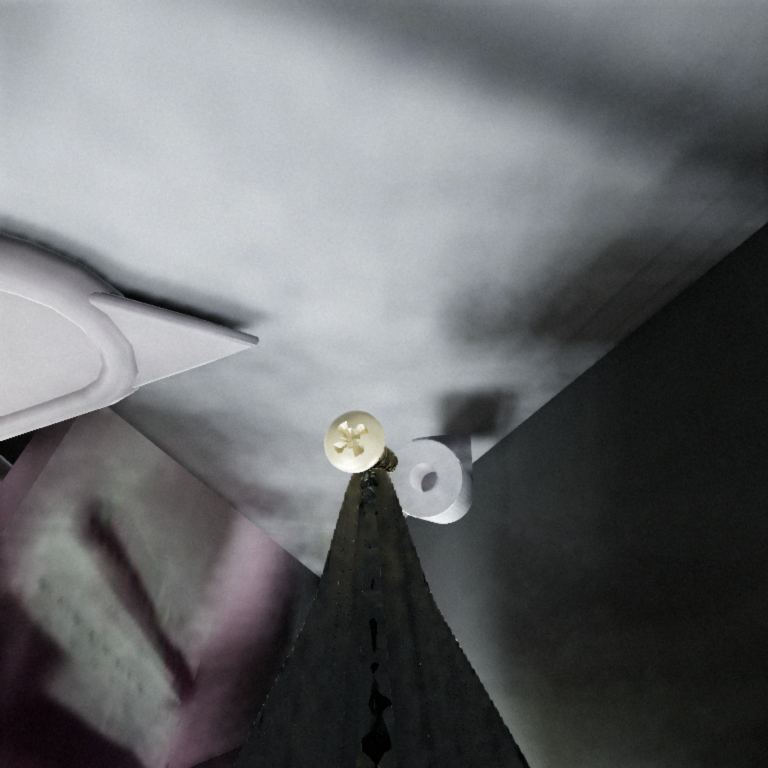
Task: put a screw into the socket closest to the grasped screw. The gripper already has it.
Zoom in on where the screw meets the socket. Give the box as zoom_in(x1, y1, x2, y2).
zoom_in(320, 390, 450, 520)
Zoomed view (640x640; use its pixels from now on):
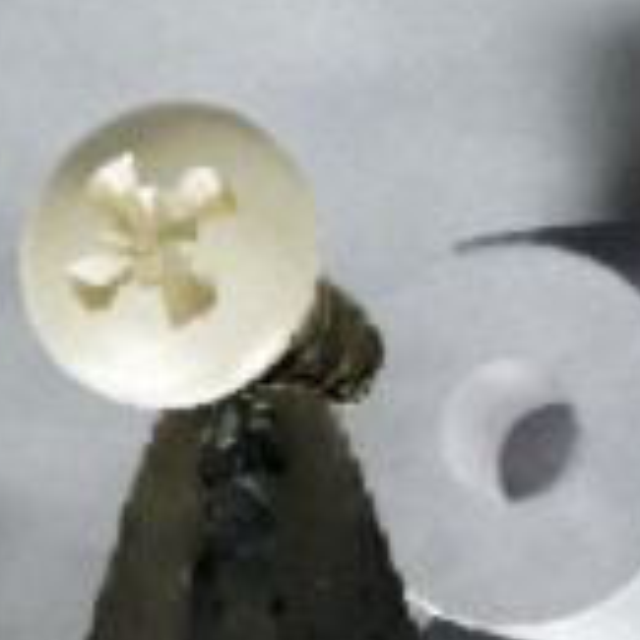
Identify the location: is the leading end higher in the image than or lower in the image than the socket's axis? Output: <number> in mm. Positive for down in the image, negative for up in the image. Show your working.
Leading end at (324, 354), socket at (510, 430)
Gap along the axis ≈ 22.4 mm
Pushed straight in, it lands at (426, 418)
Its miss has a component of 14.8 px up in the image
Scale that way ≈ 17.31 px/mm
Offset = 14.8 / 17.31 = 0.9 mm
Answer: -0.9
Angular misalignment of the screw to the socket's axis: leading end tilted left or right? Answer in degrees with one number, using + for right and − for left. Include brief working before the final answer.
Leading end at (324, 354)
20 mm back along its center line: (206, 277)
If it were straight, that would be at (195, 273)
The difference has a component of 11.0 px right
At about 23.07 px/mm, that's 11.0 / 23.07 = 0.5 mm
Its tail end leans asin(0.5 / 20) = 1° that way, so its leading end points left
Answer: -1
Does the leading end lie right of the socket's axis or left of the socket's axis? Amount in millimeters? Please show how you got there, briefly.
Leading end at (324, 354), socket at (510, 430)
Gap along the axis ≈ 22.4 mm
Pushed straight in, it lands at (426, 418)
Its miss has a component of 83.3 px left
Scale that way ≈ 16.8 px/mm
Offset = 83.3 / 16.8 = 5.0 mm
Answer: left, 5.0 mm
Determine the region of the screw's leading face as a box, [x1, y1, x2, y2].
[267, 294, 383, 415]
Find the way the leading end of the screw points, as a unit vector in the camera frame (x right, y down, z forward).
[0.25, 0.32, 0.91]
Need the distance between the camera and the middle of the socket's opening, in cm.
13.1 cm
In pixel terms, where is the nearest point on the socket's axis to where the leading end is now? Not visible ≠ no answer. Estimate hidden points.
(422, 367)
